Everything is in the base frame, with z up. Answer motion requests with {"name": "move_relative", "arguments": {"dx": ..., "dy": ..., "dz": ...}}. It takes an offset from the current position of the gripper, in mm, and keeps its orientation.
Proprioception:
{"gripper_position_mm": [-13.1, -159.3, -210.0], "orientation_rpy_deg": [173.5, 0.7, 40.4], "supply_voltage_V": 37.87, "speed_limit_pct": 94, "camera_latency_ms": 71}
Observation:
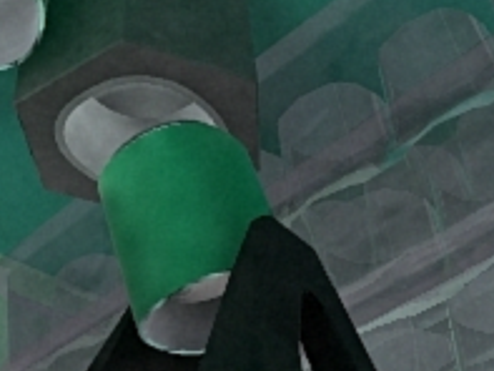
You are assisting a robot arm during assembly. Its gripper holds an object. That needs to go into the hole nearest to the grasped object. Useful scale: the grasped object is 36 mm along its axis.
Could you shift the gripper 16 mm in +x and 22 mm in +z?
{"name": "move_relative", "arguments": {"dx": 16.0, "dy": 0.0, "dz": 22.0}}
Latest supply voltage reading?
37.87 V
